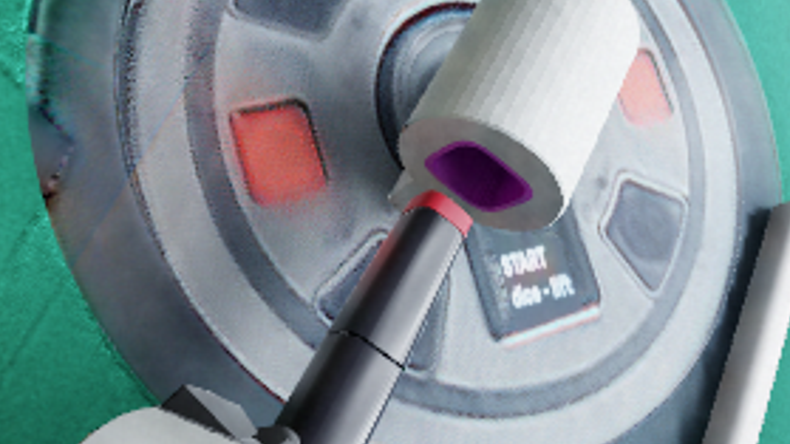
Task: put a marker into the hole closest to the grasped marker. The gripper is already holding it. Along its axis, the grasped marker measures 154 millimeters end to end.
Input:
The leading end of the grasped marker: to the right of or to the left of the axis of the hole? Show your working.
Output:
Leading end at (441, 208), hole at (477, 178)
Gap along the axis ≈ 9.9 mm
Pushed straight in, it lands at (460, 174)
Its miss has a component of 16.6 px to the left
Scale that way ≈ 4.55 px/mm
Offset = 16.6 / 4.55 = 3.6 mm
Answer: Left
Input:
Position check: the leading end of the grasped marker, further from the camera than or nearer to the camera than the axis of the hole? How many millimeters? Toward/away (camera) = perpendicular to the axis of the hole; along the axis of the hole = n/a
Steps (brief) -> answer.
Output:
Leading end at (441, 208), hole at (477, 178)
Gap along the axis ≈ 9.9 mm
Pushed straight in, it lands at (460, 174)
Its miss has a component of 3.7 px further from the camera
Scale that way ≈ 2.37 px/mm
Offset = 3.7 / 2.37 = 1.6 mm
Answer: Further, 1.6 mm
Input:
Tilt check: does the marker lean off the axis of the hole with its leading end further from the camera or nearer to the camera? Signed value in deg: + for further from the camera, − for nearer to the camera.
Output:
2
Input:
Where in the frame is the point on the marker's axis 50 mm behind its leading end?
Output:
(331, 412)
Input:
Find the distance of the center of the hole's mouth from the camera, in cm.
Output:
15.0 cm
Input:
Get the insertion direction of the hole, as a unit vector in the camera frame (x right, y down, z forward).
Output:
[0.47, -0.80, 0.36]
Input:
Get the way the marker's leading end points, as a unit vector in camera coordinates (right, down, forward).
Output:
[0.47, -0.79, 0.40]
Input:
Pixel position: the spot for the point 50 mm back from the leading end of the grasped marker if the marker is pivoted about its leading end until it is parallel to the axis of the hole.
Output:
(330, 414)
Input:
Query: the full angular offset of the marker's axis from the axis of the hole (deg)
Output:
2°
